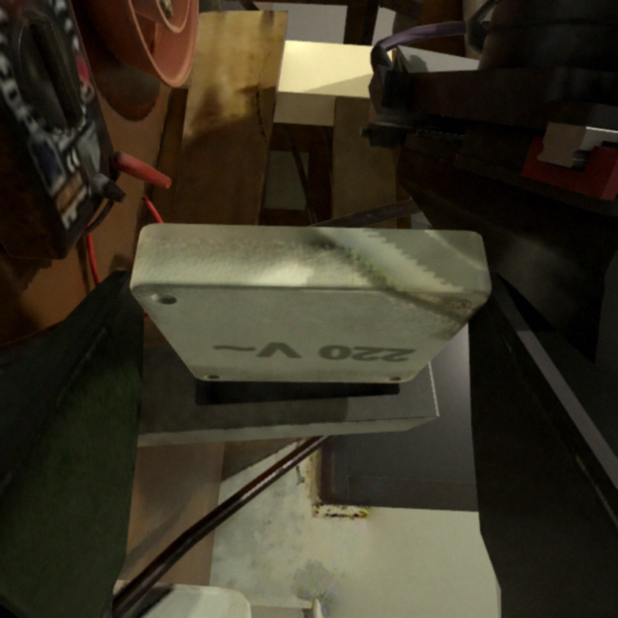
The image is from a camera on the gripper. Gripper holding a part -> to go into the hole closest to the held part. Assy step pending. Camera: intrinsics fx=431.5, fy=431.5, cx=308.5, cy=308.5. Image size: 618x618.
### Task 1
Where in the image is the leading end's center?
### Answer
[304, 363]
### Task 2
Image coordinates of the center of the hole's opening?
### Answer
[297, 378]
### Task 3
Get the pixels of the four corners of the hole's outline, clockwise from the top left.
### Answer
[196, 361], [394, 352], [400, 394], [195, 405]
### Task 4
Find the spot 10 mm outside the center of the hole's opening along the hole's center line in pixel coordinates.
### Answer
[298, 372]
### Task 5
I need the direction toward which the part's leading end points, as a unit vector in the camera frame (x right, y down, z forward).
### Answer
[-0.04, 0.41, 0.91]
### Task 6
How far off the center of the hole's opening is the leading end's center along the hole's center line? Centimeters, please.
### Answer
Unclear from nearly end-on: roughly 0.50 to 2.40 cm. A side view would help.
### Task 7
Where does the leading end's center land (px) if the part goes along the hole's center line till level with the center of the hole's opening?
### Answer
[303, 371]
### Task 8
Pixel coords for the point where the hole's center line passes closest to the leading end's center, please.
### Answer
[298, 370]
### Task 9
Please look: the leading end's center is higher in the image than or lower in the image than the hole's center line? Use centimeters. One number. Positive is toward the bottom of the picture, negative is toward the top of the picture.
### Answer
-0.29
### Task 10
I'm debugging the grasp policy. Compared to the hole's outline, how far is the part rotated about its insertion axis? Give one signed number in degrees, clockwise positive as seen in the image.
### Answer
4°
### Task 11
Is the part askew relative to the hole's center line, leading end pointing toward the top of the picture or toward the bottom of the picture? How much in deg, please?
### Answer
down, 3°
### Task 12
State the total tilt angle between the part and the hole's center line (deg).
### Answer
3°
